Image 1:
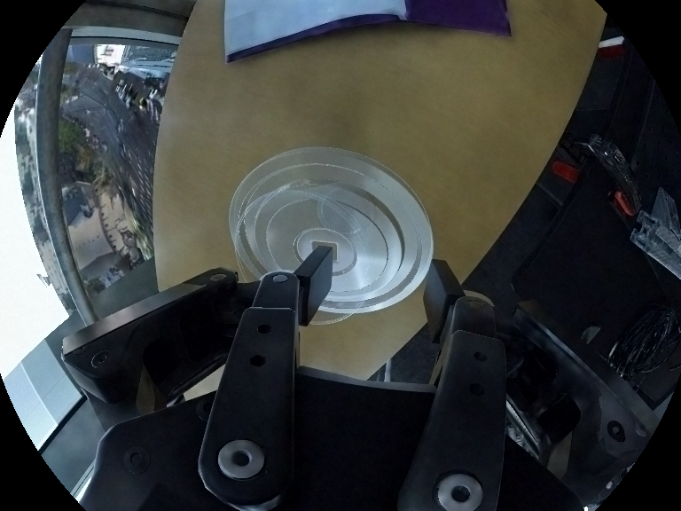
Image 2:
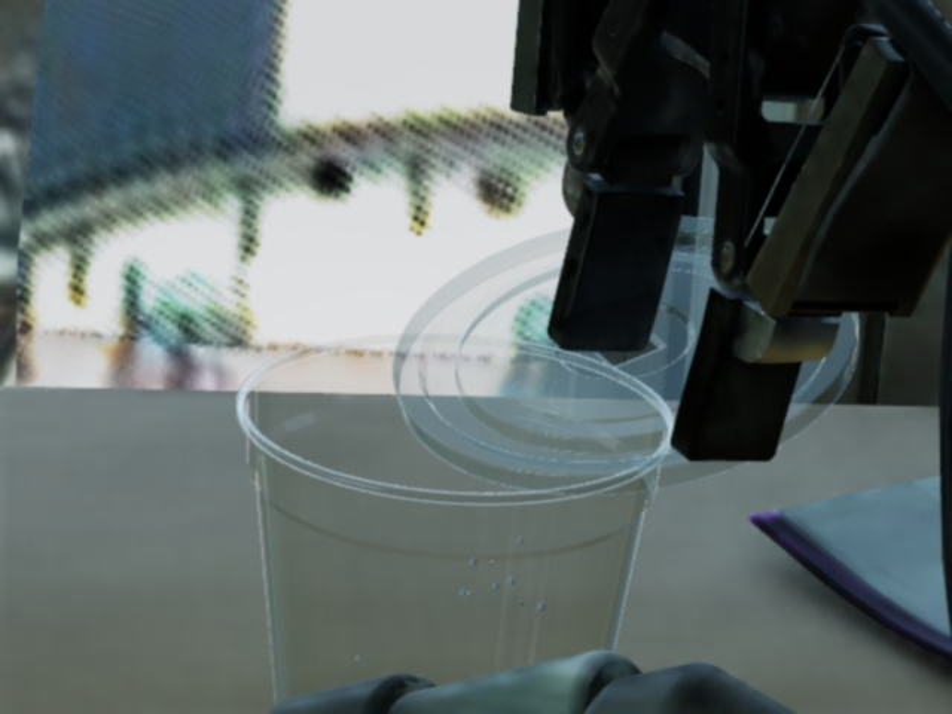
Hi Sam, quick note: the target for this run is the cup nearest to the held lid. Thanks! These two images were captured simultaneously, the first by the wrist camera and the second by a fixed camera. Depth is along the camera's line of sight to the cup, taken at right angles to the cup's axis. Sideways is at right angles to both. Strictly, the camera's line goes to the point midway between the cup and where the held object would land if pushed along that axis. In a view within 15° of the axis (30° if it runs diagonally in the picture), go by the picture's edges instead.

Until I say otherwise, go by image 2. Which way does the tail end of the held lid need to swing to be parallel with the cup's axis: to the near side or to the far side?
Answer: Far side
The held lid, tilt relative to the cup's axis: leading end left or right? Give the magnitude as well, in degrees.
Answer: 11° right
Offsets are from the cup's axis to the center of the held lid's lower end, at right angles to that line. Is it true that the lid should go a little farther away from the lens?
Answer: Yes
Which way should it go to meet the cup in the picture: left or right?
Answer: Left
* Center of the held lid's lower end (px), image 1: (326,246)
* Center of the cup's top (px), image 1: (296,266)
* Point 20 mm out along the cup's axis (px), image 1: (281,283)
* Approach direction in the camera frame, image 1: [0.27, -0.45, 0.85]
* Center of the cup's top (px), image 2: (456,409)
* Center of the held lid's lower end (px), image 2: (626,359)
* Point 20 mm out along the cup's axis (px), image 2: (462,322)
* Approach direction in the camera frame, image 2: [-0.06, 0.93, 0.35]
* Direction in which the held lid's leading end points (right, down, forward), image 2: [0.14, 0.83, 0.54]
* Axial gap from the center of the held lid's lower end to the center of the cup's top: 18 mm
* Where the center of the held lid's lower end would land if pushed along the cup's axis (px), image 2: (620,438)
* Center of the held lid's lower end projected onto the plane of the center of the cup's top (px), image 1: (337,232)
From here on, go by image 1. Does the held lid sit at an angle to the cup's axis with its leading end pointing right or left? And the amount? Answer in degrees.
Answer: 14° left
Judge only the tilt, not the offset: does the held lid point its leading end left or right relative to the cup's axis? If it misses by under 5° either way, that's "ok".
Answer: Left
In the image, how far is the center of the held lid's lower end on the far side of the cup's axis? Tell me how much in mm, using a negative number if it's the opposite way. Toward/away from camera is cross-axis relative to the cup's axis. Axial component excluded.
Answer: -36
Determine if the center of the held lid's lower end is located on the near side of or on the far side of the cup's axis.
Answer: Near side
